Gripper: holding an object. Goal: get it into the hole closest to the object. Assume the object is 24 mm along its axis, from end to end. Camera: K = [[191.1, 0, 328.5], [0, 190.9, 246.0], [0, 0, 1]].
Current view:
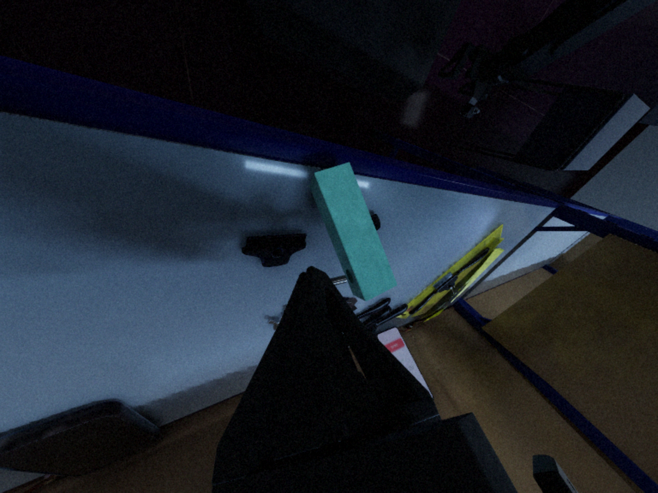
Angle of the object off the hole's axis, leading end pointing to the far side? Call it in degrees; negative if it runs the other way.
-1
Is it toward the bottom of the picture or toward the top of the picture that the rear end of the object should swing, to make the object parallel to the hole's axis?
Down
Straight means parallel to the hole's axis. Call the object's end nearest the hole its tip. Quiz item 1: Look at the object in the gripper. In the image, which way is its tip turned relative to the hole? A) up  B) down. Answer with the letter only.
B
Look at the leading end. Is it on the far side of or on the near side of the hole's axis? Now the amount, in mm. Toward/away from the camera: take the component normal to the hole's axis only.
Unclear from this view: probably between 10.0 mm to the near side and 1.0 mm to the far side. A closer look or another angle would help.
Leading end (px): [346, 278]
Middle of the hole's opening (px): [349, 276]
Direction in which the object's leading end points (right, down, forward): [0.96, -0.19, 0.19]
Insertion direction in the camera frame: [0.90, -0.37, 0.24]
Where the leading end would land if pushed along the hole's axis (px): [350, 276]
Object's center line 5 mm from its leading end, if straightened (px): [339, 281]
